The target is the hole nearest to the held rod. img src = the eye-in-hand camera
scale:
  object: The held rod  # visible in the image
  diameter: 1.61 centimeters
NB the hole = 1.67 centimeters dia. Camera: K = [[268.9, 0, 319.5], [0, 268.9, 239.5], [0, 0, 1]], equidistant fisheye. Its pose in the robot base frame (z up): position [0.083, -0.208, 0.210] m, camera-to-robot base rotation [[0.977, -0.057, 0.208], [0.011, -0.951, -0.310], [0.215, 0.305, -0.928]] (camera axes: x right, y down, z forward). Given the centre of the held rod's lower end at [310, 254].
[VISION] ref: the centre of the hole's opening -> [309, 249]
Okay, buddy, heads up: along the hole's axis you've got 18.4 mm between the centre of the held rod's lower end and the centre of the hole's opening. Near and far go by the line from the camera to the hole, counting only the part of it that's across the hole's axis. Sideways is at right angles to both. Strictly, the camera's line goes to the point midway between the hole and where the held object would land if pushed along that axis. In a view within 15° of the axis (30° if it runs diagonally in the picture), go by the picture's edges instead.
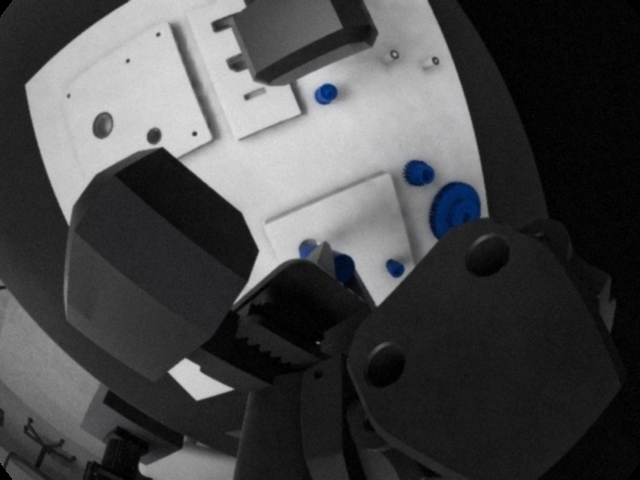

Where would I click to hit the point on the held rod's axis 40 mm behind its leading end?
[335, 265]
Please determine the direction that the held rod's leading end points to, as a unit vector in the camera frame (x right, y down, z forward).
[-0.38, -0.12, 0.92]
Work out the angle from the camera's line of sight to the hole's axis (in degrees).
22°
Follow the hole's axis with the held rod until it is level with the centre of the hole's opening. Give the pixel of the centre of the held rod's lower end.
[305, 245]
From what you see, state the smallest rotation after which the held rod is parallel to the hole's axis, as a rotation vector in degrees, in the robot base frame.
[10, -10, 0]
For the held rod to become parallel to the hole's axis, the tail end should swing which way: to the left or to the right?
left
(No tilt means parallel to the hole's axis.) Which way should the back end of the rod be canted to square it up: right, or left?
It should be canted left.
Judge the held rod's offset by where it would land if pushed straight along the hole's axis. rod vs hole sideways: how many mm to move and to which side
1.3 mm, right
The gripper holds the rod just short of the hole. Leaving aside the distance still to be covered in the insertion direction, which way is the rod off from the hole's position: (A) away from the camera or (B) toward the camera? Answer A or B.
B
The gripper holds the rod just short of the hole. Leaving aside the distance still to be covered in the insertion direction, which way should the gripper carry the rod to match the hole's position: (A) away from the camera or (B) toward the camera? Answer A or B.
A
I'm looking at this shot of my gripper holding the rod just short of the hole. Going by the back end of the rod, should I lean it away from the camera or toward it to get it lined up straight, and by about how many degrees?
Away from the camera, 5°
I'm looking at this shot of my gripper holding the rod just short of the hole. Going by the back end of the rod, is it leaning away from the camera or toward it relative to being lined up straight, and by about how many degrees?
Toward the camera, 5°
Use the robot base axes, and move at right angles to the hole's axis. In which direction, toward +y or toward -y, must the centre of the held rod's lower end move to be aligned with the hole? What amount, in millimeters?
-y, 3.1 mm
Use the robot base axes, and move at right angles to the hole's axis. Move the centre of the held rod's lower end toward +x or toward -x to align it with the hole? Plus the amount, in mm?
+x, 3.0 mm
